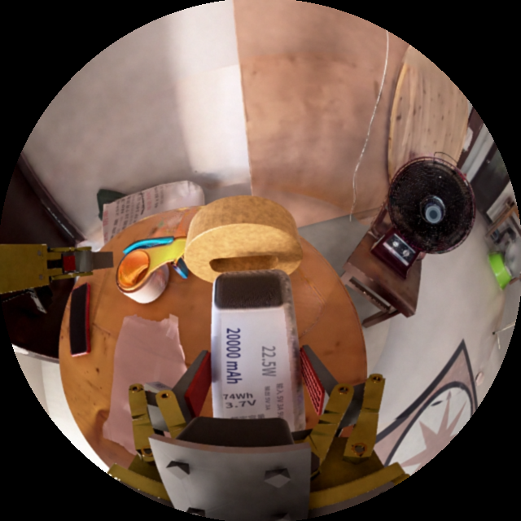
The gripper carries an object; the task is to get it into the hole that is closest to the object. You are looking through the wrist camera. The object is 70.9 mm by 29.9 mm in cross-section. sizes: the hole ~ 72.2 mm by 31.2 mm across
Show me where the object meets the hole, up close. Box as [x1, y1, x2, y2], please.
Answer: [90, 200, 390, 500]
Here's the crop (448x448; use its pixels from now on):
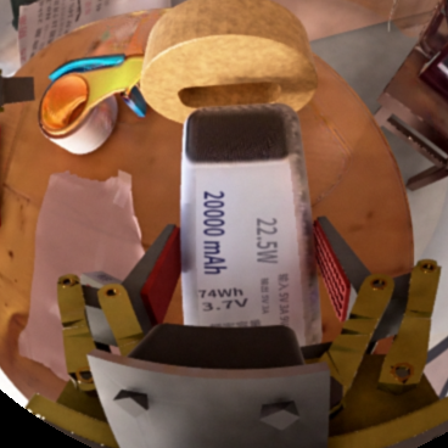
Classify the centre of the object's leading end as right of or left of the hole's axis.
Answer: Right
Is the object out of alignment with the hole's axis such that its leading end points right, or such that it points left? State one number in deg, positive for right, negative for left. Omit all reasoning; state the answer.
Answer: 1
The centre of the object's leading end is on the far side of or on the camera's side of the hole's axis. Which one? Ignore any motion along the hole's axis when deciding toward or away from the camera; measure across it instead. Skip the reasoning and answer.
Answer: Camera's side
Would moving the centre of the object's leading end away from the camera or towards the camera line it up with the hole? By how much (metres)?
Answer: Away, 0.0105 m
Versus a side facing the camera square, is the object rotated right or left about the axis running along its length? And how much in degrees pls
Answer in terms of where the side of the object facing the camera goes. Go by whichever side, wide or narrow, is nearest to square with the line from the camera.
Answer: Left, 2°
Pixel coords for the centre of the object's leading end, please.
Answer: (241, 111)
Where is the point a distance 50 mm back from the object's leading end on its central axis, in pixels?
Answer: (244, 188)
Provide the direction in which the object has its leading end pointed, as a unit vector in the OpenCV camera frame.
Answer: [-0.06, -0.85, 0.52]
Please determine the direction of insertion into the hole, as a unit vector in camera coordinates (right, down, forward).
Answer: [-0.07, -0.86, 0.51]
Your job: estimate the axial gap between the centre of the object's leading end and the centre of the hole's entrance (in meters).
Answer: 0.0176 m
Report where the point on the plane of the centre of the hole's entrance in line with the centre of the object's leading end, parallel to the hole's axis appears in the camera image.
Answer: (240, 87)
